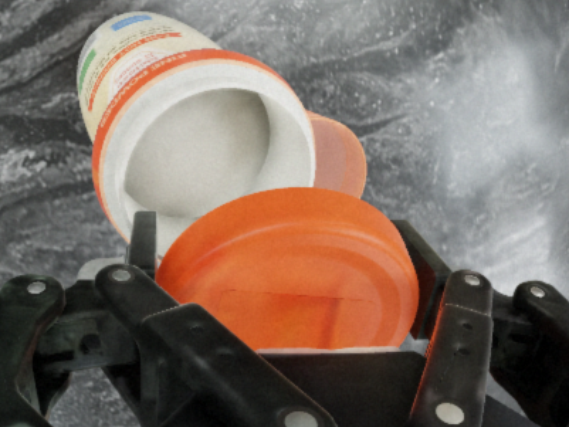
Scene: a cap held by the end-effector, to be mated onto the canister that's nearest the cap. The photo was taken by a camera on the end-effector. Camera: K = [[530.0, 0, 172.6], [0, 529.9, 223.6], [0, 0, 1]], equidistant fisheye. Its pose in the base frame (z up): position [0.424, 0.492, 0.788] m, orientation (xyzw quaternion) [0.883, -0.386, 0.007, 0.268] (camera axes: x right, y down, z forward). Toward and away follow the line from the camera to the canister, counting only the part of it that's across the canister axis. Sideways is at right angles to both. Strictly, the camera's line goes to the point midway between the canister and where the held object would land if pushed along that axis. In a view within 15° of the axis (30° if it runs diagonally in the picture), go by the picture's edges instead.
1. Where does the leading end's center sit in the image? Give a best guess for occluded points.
(283, 295)

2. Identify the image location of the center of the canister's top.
(222, 184)

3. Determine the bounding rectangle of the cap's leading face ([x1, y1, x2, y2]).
[153, 185, 407, 374]

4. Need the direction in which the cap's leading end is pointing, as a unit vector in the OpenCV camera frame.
[0.01, -0.60, 0.80]

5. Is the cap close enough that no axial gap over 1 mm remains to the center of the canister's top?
No

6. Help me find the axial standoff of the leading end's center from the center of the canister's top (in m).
0.032

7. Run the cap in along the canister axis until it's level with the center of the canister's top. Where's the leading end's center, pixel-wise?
(246, 240)

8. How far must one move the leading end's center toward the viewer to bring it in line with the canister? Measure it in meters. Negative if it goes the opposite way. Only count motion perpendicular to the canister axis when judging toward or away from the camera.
0.023

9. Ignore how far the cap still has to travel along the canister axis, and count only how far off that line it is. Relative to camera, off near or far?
Far

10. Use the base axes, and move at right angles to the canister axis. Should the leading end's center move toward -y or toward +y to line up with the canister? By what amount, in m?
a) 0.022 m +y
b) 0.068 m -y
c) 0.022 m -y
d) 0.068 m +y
a

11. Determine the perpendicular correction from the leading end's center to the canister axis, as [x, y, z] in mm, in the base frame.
[8.0, 22.0, 0.0]

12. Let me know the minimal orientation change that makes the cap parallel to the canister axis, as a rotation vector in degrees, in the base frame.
[3, 16, 0]

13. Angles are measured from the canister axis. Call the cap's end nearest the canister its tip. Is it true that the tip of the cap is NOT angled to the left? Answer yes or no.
yes

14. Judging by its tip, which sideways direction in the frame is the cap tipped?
Right

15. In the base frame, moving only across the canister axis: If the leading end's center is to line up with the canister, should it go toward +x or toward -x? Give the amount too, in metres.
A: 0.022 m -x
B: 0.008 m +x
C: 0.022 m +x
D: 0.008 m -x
B
